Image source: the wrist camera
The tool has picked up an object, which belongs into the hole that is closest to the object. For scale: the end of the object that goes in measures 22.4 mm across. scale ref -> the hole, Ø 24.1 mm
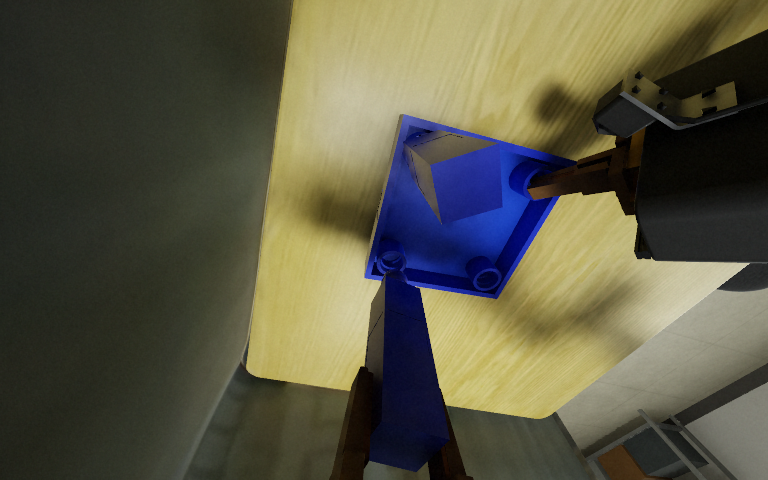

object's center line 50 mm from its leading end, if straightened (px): (400, 322)
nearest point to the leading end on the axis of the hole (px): (394, 285)
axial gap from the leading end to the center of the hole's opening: 34.8 mm
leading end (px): (394, 278)
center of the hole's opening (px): (391, 263)
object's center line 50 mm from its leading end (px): (395, 318)
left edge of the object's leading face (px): (383, 279)
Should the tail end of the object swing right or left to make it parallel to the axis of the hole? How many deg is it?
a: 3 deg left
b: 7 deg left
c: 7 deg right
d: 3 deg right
d
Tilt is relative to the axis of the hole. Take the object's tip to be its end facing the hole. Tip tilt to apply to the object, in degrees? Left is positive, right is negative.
+3°
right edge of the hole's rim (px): (403, 262)
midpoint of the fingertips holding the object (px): (396, 387)
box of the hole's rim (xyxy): [379, 253, 403, 273]
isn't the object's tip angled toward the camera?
no
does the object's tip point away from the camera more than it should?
yes
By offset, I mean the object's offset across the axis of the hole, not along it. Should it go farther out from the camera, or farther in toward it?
Farther out from the camera, 8.0 mm.
